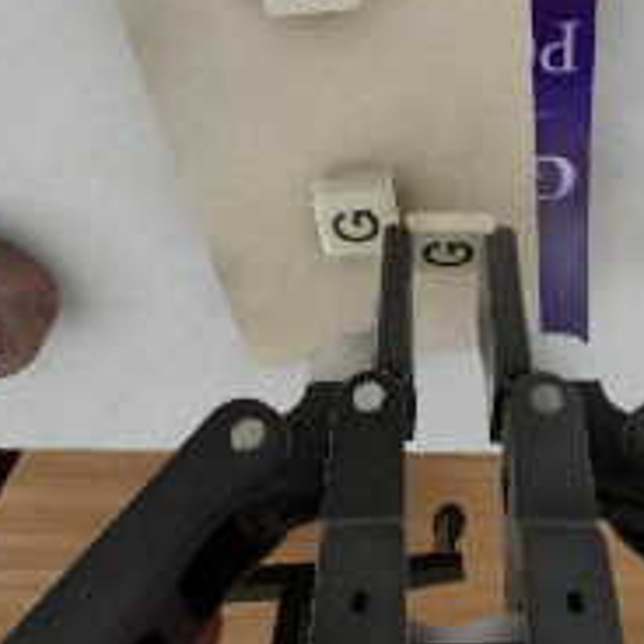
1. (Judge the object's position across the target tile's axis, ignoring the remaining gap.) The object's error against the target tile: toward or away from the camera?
Toward

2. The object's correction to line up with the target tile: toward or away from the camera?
Away

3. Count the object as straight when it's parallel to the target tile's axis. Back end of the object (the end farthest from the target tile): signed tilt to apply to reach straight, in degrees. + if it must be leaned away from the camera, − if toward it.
-15°

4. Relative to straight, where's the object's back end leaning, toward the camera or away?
It's leaning away from the camera.

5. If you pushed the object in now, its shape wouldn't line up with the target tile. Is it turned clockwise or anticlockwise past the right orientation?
It's turned clockwise past it.

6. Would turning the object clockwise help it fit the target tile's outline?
No.

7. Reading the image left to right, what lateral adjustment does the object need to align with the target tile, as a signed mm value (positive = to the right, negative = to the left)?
-22.1 mm

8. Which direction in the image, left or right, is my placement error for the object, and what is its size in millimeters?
Right, 22.1 mm

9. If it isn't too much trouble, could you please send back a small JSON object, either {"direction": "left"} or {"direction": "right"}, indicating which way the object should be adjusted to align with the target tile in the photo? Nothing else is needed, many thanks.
{"direction": "left"}
